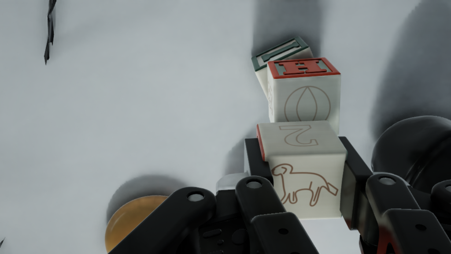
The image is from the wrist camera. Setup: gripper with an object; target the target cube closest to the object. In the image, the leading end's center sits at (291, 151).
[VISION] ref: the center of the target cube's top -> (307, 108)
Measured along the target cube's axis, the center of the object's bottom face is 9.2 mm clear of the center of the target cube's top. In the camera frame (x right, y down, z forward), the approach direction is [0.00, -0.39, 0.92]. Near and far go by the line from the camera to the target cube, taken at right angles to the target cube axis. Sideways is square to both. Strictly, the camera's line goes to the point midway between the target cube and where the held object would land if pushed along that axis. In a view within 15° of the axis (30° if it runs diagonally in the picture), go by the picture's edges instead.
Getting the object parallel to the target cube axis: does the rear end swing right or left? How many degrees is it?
Left, 1 deg

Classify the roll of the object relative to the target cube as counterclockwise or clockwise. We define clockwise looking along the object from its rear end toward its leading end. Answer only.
Clockwise

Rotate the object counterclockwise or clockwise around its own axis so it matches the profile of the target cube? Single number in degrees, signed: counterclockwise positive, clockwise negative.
2

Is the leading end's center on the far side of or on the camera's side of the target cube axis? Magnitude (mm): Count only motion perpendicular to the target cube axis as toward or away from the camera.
Far side, 12 mm

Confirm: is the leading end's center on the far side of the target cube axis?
Yes

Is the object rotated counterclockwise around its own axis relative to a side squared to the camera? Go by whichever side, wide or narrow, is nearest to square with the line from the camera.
No

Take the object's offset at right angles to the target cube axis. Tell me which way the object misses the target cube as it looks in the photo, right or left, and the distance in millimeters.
Left, 14 millimeters

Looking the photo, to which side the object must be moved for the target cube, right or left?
Right

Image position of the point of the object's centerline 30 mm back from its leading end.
(304, 187)

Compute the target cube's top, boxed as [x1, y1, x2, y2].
[273, 72, 342, 142]

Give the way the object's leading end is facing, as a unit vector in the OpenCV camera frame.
[-0.02, -0.38, 0.92]

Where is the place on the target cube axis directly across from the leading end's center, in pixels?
(311, 116)

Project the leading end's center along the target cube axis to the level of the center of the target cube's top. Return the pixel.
(288, 143)
